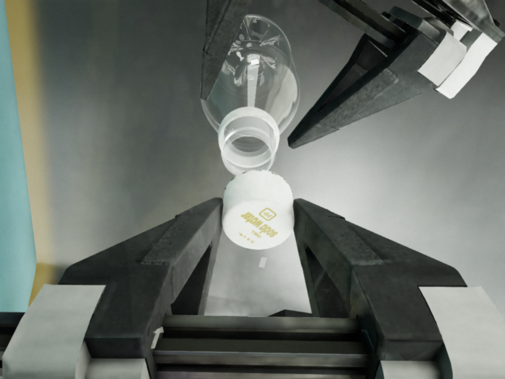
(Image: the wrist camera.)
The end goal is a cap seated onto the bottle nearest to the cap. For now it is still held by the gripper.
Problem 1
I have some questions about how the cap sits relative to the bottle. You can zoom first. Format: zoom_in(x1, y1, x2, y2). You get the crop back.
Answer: zoom_in(170, 110, 310, 250)
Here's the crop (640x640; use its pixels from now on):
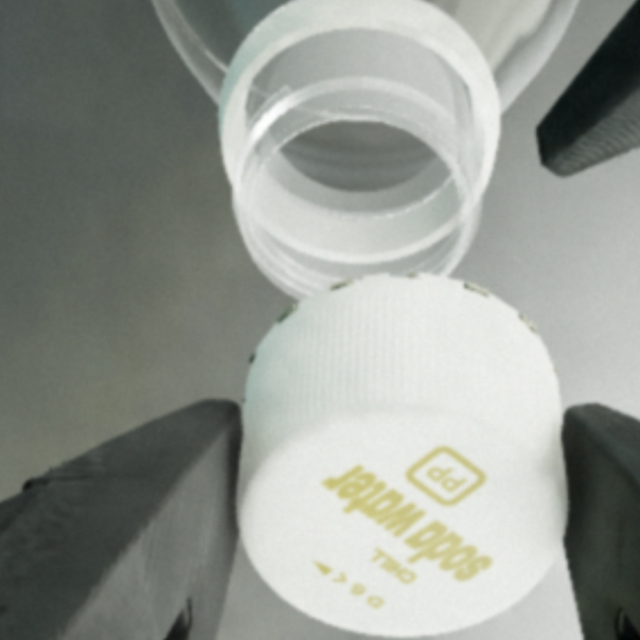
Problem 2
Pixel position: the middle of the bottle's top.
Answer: x=356, y=214
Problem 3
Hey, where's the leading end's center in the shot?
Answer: x=402, y=397
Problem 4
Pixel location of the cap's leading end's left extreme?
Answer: x=243, y=395
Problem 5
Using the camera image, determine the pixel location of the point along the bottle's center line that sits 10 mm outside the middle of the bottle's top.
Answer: x=354, y=263
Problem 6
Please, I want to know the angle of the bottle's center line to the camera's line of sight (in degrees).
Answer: 29°
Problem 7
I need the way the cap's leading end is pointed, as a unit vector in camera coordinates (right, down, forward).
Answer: [0.01, -0.62, 0.78]
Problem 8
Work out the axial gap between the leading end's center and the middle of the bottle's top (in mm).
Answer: 19.8 mm
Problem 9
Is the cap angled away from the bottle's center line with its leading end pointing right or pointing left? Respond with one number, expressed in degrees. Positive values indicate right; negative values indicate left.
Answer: 0
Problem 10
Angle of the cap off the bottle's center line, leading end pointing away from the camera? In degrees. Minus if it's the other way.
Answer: -5
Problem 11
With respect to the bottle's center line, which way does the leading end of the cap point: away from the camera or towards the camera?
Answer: towards
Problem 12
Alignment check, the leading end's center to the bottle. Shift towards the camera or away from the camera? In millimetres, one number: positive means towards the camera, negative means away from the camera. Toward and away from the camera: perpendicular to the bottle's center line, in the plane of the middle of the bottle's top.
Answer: 9.2
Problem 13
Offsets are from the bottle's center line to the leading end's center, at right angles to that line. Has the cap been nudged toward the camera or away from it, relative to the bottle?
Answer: Away from it
